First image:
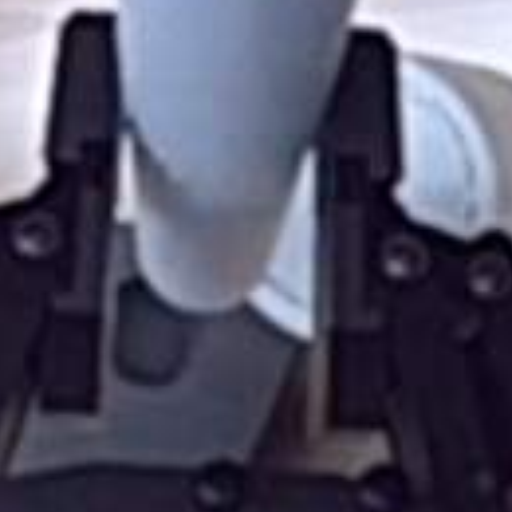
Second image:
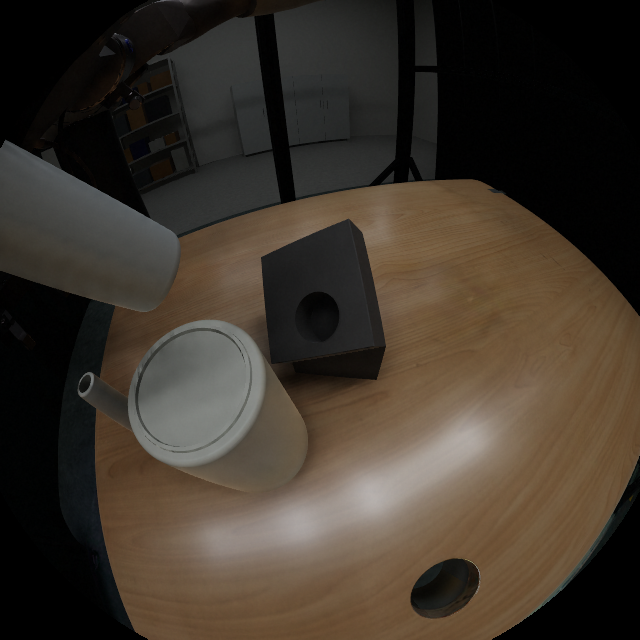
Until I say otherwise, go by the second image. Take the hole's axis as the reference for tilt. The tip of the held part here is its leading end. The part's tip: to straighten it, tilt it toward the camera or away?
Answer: Toward, by 8°.

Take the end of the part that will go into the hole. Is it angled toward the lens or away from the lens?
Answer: Away from the lens

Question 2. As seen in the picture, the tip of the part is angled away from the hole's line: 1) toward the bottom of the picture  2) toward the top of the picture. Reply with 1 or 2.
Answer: 1

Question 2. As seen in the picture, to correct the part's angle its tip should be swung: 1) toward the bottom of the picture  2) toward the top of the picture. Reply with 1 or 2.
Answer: 2

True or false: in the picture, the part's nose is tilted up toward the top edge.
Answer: False

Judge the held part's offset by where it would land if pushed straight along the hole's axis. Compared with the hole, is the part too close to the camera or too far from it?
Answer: Too close

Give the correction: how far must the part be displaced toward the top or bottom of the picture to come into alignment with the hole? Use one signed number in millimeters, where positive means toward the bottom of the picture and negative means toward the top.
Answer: +4.3 mm

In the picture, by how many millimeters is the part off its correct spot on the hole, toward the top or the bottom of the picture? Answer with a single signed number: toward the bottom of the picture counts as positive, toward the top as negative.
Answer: -4.3 mm
